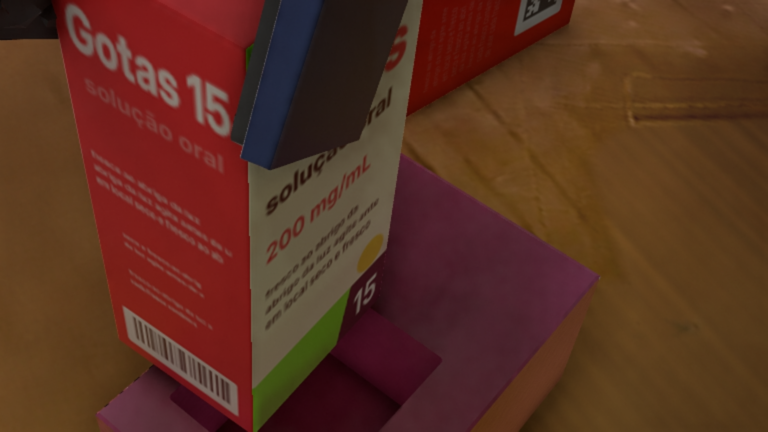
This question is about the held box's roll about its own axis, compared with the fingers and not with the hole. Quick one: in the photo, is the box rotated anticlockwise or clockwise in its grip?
It's rotated clockwise in its grip.
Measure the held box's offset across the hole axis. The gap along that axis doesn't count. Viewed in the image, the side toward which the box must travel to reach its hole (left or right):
Right
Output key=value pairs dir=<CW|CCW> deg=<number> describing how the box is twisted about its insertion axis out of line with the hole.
dir=CCW deg=4
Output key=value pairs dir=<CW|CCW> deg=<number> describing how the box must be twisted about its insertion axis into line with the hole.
dir=CW deg=4
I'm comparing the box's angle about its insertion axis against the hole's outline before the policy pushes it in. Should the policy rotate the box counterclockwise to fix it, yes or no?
No.
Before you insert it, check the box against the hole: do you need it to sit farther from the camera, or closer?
Closer
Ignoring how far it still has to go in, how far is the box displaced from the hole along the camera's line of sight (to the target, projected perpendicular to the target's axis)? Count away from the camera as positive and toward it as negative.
+13.1 mm
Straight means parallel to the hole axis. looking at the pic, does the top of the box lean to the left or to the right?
right
